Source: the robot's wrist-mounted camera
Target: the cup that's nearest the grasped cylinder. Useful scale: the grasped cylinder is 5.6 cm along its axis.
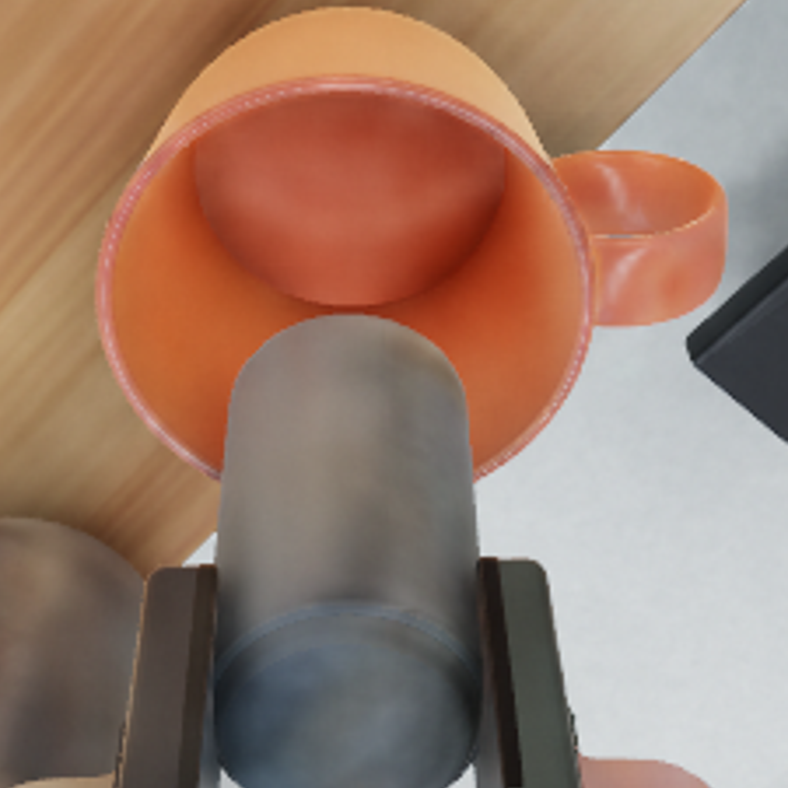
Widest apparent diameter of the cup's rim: 467 px
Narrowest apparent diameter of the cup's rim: 407 px
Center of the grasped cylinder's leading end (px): (348, 413)
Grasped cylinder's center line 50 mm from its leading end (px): (346, 702)
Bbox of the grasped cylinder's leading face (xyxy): [229, 311, 466, 509]
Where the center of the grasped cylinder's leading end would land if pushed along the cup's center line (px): (348, 400)
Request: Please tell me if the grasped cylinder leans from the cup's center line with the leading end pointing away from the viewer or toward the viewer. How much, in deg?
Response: Toward, 1.1°
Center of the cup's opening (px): (347, 310)
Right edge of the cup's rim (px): (580, 315)
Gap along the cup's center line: 2.9 mm
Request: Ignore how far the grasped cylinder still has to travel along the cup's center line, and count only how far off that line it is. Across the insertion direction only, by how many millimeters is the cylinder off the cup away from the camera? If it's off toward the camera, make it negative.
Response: +12.4 mm
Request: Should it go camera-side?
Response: Yes.
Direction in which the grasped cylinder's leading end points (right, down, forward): [-0.05, -0.51, 0.86]
